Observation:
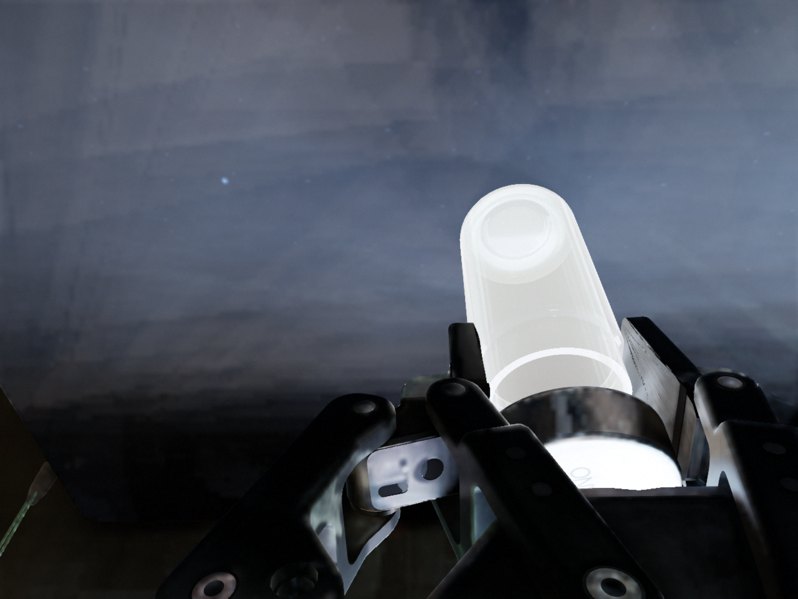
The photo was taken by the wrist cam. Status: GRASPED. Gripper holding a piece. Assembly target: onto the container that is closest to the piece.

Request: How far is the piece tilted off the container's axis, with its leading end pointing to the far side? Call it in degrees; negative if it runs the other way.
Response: -4
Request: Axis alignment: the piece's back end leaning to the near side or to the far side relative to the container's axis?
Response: Far side
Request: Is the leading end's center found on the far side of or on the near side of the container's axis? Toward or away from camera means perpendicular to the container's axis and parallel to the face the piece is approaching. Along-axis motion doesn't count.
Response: Near side
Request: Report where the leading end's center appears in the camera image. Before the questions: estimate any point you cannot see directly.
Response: [568, 446]
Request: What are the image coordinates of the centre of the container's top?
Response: [556, 402]
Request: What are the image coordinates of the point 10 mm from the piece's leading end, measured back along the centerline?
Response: [576, 483]
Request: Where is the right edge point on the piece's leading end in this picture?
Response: [664, 430]
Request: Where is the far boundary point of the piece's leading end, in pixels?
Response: [579, 494]
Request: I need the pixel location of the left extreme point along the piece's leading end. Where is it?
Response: [477, 460]
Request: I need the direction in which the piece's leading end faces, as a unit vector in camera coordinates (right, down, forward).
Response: [0.02, -0.65, 0.76]
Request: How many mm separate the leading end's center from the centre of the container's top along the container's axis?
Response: 16.5 mm
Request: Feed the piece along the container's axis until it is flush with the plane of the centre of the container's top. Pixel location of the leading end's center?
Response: [556, 395]
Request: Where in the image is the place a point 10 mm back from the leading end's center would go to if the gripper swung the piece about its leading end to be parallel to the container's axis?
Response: [576, 481]
